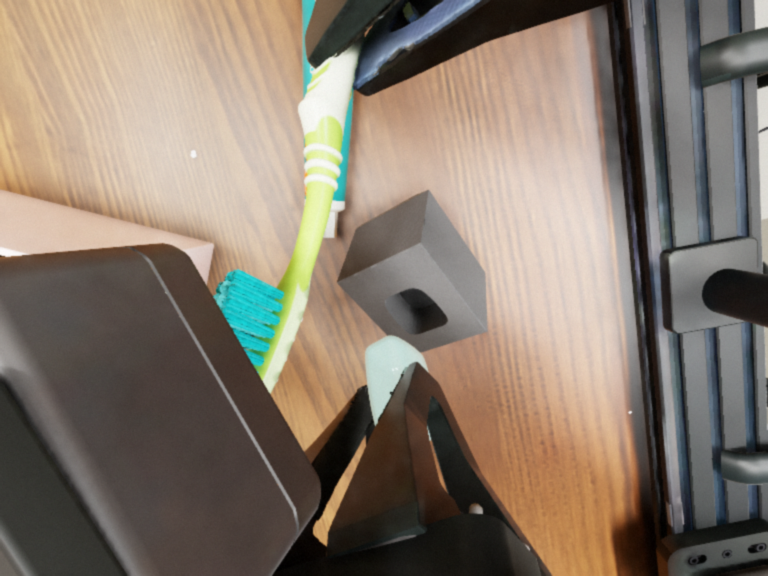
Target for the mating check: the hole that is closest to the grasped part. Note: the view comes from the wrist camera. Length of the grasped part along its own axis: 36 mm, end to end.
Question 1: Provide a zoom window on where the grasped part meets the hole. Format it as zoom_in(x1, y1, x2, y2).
zoom_in(320, 240, 480, 400)
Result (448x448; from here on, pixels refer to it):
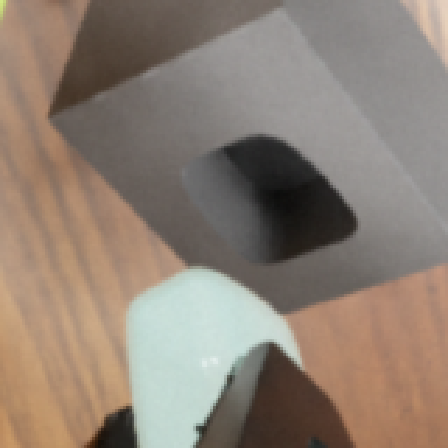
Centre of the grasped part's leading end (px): [203, 306]
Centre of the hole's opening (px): [266, 202]
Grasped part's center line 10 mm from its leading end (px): [214, 367]
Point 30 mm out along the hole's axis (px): [241, 377]
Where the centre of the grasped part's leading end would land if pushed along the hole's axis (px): [215, 243]
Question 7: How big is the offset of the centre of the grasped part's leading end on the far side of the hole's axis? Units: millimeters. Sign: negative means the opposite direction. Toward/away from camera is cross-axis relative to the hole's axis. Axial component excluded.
10.5
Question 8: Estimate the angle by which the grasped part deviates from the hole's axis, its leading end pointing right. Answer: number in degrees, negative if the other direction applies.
-16
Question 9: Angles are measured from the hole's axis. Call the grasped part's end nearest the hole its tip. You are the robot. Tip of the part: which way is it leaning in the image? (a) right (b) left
b
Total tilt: 16 degrees
